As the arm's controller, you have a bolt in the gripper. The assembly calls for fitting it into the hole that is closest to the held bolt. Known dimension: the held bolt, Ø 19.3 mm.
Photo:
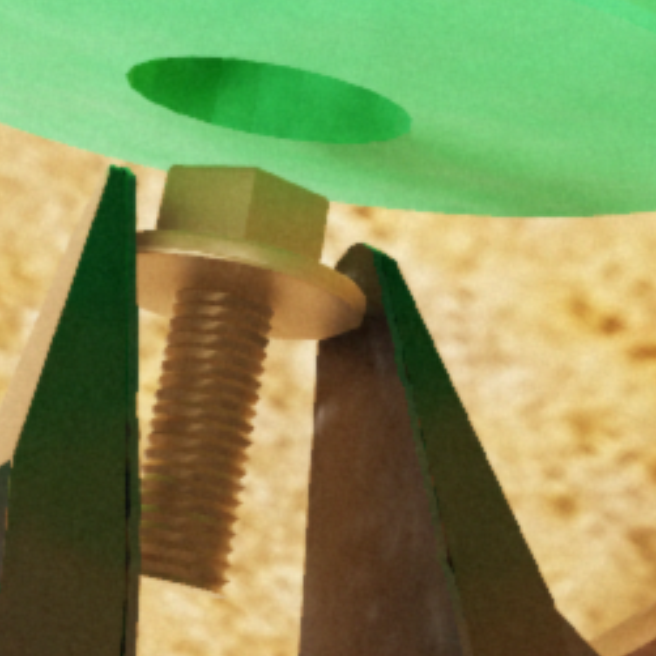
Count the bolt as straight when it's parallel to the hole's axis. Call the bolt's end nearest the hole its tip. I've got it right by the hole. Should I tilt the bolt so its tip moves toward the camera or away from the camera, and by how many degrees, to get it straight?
Tip toward the camera, 9°
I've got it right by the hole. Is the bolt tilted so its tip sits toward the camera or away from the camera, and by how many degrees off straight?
Tip away from the camera, 9°
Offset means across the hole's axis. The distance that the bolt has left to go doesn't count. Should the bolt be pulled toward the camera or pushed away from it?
pulled
